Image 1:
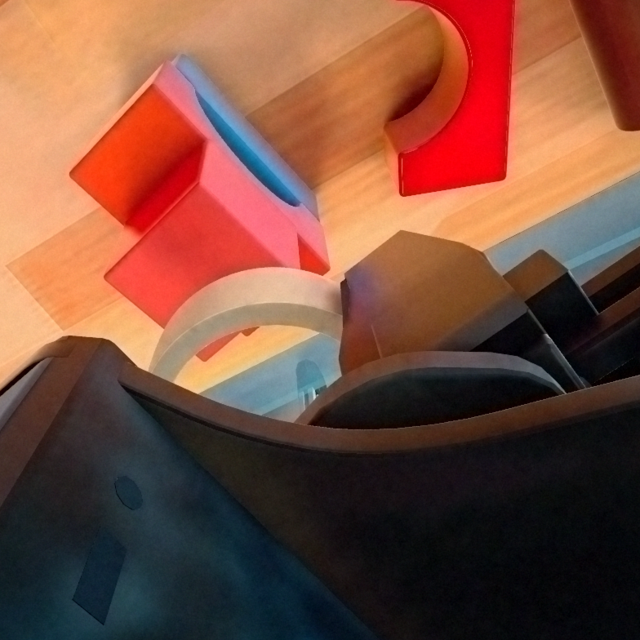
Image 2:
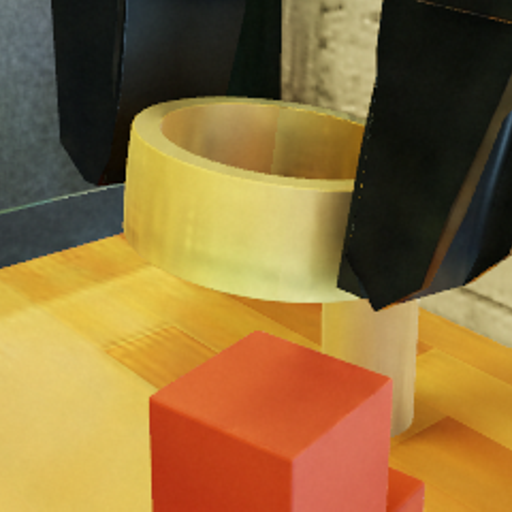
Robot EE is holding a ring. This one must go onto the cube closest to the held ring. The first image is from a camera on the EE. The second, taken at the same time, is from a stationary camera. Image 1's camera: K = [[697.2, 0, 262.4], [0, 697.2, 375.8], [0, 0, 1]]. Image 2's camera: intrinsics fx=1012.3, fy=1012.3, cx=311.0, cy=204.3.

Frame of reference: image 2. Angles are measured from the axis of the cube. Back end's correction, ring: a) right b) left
b
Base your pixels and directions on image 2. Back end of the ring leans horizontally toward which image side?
Right
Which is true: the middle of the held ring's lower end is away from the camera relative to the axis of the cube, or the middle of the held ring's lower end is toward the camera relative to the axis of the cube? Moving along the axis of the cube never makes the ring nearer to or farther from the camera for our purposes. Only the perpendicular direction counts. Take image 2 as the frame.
Toward
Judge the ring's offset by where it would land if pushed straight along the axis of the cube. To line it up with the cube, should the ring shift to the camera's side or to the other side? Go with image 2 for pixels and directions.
the other side
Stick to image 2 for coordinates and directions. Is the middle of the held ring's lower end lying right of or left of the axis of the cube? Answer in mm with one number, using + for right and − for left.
-0.3
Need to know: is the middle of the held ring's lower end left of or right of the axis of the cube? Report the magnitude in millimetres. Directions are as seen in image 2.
Left, 0.3 mm
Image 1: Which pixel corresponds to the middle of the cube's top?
x=201, y=281
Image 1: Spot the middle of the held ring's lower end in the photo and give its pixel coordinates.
x=273, y=382
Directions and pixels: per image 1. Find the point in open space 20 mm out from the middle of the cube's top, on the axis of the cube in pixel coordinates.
x=194, y=331
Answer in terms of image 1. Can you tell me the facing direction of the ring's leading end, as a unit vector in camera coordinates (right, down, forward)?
[0.00, -0.46, 0.89]
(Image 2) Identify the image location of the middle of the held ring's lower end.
x=270, y=238
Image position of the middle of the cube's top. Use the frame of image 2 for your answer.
x=272, y=385
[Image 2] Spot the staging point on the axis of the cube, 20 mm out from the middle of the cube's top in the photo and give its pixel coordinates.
x=272, y=274
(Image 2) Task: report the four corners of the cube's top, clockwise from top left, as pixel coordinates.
x=144, y=395, x=257, y=326, x=395, y=374, x=292, y=459
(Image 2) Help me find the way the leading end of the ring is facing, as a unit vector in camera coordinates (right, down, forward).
[-0.14, 0.93, 0.33]
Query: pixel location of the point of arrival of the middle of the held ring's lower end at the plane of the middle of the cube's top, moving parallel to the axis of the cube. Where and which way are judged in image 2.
x=271, y=435
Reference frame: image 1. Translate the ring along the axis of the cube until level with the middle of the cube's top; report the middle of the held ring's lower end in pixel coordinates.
x=270, y=292
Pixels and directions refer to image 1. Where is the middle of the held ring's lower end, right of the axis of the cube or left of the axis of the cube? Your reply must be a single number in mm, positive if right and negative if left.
14.3
